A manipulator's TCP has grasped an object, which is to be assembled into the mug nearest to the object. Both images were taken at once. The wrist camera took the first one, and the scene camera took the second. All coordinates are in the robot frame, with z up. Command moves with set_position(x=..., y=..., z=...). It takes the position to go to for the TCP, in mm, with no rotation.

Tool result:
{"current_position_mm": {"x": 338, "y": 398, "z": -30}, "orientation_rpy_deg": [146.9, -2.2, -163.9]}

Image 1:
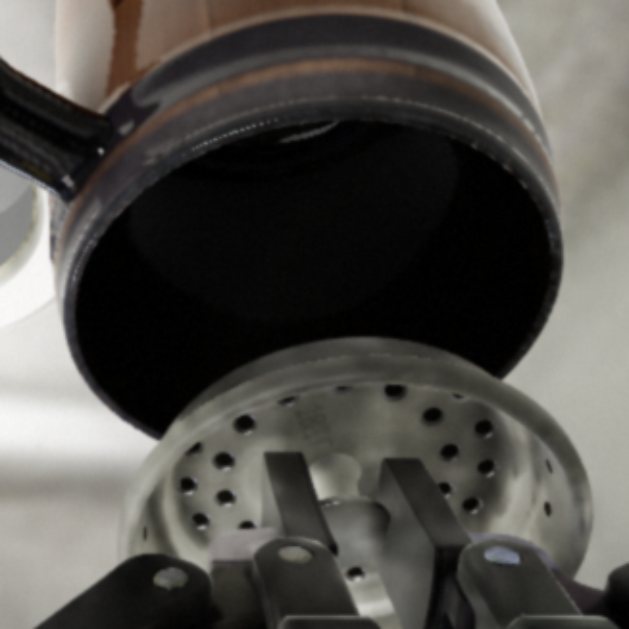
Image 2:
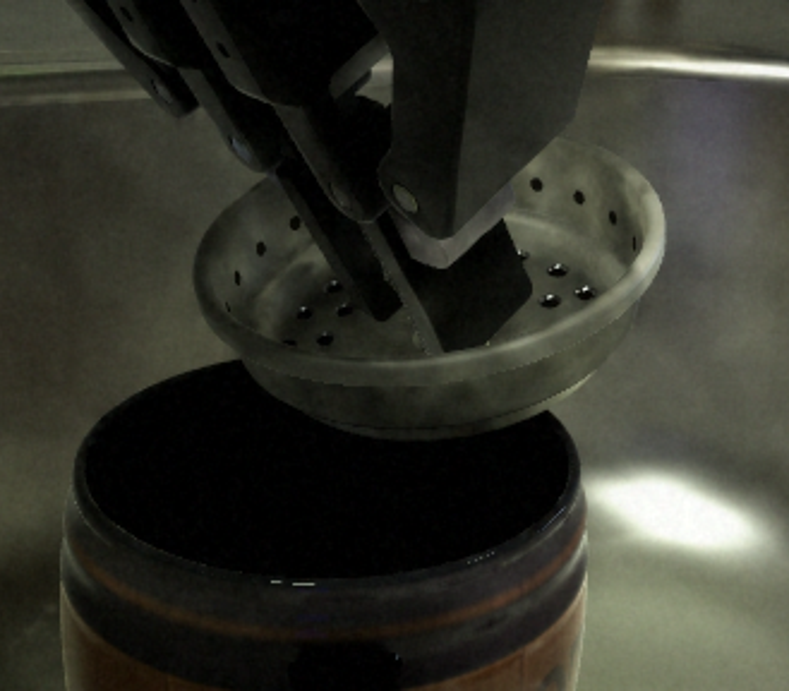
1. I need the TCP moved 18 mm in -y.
set_position(x=338, y=380, z=-30)
